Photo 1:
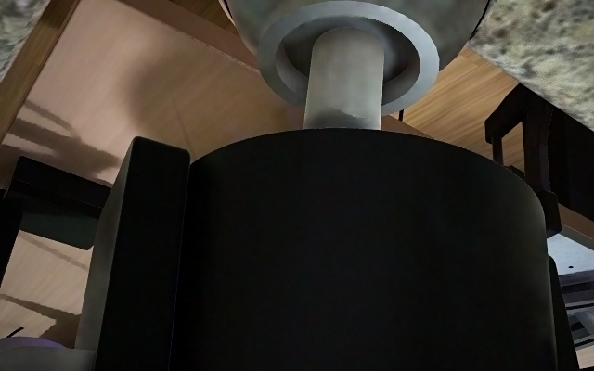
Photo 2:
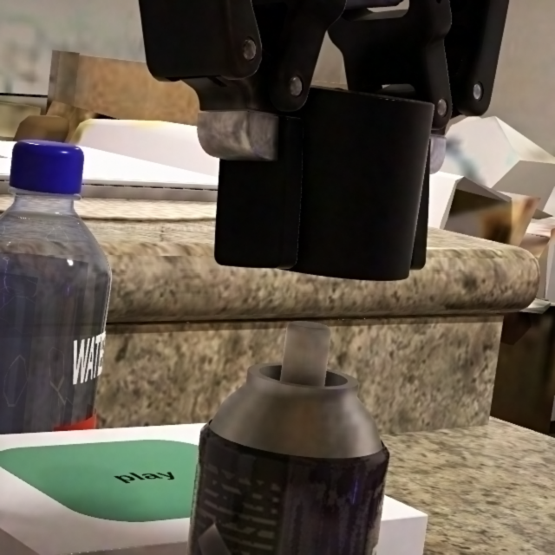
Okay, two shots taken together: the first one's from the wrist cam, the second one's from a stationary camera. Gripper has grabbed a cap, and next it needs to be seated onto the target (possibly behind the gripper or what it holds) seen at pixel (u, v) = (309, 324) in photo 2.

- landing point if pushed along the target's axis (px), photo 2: [305, 322]
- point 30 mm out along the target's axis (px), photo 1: [324, 323]
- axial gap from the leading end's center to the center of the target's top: 16.2 mm
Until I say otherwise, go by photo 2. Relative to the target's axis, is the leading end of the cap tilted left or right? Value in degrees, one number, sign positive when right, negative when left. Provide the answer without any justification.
-1
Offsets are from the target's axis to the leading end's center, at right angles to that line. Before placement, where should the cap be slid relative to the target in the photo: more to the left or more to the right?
It should be slid more to the right.
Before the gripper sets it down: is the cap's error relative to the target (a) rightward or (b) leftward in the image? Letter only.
b
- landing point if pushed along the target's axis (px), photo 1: [358, 132]
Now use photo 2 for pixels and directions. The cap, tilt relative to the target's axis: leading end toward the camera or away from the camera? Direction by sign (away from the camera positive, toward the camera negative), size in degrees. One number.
-1
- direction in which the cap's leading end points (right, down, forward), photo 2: [-0.14, 0.98, 0.13]
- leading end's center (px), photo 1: [351, 227]
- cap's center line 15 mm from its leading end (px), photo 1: [345, 330]
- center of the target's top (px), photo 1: [340, 137]
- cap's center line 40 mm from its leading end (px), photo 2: [334, 113]
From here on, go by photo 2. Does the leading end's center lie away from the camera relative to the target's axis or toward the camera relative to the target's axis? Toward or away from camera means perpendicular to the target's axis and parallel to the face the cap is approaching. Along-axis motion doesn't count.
away
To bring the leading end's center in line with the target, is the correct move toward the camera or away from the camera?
toward
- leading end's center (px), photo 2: [313, 262]
